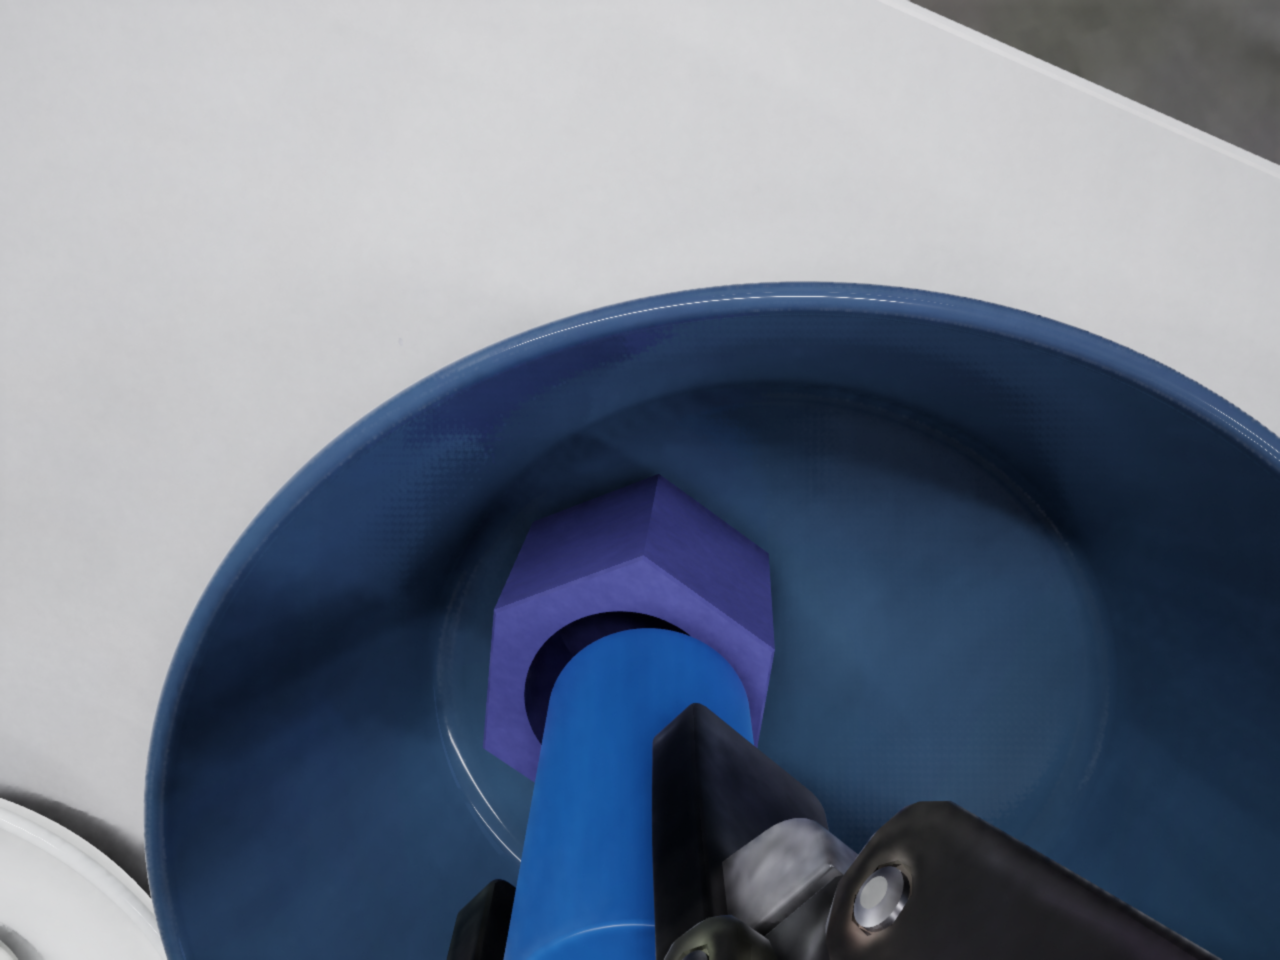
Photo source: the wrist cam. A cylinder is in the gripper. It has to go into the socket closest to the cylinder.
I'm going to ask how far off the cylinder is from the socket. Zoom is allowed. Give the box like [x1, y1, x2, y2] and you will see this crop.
[290, 410, 840, 960]
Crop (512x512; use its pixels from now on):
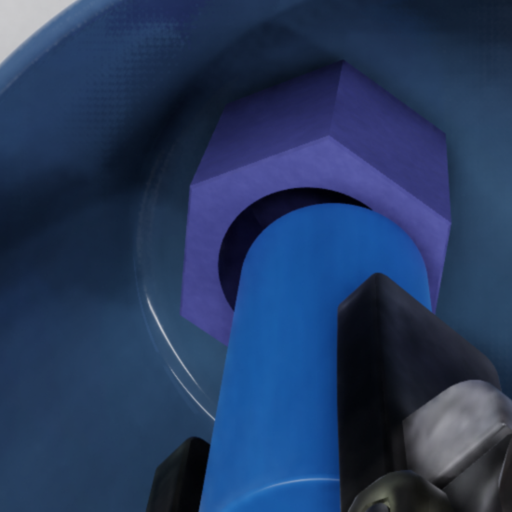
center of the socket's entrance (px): [311, 272]
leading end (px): [334, 284]
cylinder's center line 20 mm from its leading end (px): [332, 361]
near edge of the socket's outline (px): [323, 188]
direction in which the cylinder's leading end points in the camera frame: [0.02, -0.35, 0.94]
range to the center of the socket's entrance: 17.5 cm
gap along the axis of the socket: 2.7 mm
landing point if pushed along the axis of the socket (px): [335, 275]

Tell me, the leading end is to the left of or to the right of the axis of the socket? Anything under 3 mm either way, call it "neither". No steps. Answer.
right

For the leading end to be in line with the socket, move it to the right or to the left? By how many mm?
3.9 mm left

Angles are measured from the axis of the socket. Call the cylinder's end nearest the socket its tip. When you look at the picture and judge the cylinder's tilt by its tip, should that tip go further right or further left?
The tip should go further right.

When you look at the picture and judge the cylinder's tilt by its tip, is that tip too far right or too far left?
The tip is too far left.

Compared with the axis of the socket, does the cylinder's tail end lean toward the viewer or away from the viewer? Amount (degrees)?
0°
